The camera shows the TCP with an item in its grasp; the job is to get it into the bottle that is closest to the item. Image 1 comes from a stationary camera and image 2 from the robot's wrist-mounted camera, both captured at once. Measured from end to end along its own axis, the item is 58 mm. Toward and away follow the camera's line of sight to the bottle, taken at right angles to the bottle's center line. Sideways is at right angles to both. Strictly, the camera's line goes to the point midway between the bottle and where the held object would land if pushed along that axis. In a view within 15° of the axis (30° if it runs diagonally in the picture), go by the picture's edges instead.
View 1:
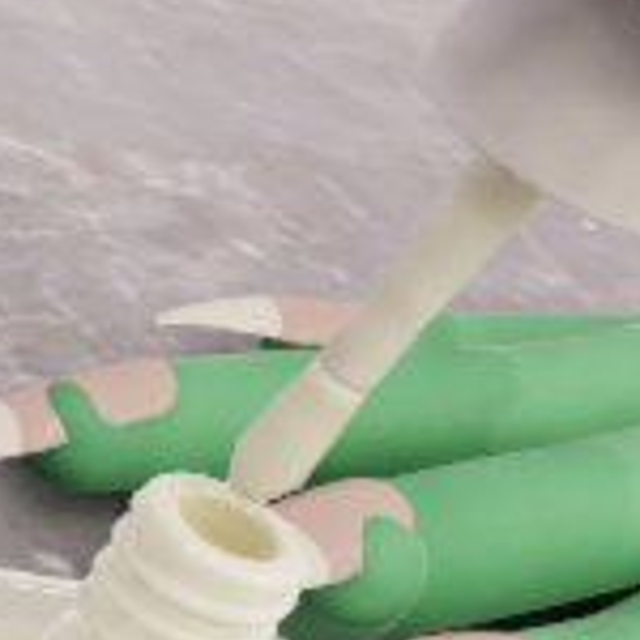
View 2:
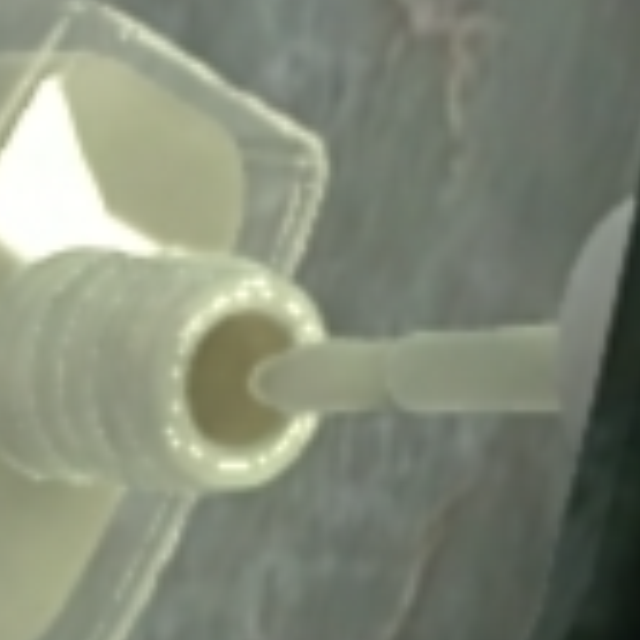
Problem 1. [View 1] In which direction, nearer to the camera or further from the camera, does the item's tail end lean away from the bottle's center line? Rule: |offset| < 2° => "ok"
further

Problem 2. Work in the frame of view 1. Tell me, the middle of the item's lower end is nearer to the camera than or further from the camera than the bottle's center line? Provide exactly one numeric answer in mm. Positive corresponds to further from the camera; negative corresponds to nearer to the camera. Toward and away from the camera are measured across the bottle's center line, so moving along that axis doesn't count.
+0.4

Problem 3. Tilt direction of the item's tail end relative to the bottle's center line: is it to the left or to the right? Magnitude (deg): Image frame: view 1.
4.6° right
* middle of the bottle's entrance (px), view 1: (228, 524)
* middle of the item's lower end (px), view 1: (243, 492)
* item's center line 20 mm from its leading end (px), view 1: (449, 246)
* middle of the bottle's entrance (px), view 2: (245, 380)
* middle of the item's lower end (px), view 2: (267, 378)
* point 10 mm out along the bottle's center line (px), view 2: (375, 392)
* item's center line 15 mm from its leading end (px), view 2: (484, 370)
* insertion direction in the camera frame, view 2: [-0.72, 0.06, 0.69]
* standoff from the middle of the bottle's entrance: 2.3 mm
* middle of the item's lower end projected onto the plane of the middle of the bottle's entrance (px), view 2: (238, 375)
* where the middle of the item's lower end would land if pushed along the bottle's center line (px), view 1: (225, 519)

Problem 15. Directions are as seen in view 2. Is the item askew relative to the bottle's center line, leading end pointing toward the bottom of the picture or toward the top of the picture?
down

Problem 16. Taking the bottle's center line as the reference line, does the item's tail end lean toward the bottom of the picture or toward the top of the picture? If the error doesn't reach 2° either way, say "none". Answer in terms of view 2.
up

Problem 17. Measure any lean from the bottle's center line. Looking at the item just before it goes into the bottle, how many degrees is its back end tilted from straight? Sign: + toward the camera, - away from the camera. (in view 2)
-2.7°
